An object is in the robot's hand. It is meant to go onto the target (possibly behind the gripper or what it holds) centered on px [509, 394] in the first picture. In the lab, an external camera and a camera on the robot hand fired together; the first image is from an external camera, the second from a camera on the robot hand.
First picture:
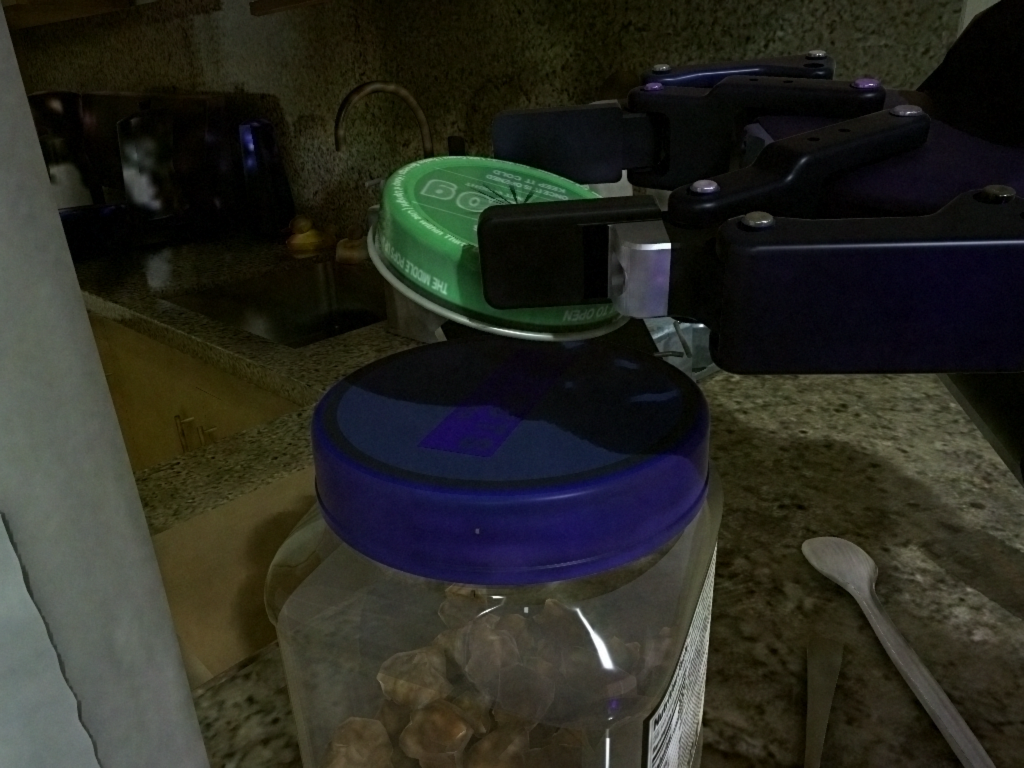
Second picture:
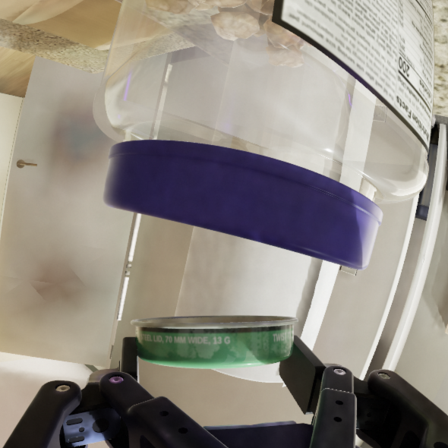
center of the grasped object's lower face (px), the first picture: (505, 264)
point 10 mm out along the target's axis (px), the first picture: (507, 362)
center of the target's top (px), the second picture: (235, 232)
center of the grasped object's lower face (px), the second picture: (214, 318)
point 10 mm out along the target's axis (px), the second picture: (229, 255)
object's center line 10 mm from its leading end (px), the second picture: (214, 340)
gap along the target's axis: 38.8 mm
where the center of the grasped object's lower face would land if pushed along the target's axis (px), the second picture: (235, 233)
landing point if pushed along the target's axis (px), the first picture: (510, 394)
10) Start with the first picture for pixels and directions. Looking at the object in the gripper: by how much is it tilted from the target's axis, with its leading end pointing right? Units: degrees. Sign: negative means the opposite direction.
-15
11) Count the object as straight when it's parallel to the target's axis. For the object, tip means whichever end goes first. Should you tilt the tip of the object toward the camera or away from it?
toward
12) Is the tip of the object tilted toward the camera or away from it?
away
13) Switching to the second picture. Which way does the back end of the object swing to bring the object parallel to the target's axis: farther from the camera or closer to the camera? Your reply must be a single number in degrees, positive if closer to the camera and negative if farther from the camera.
-13
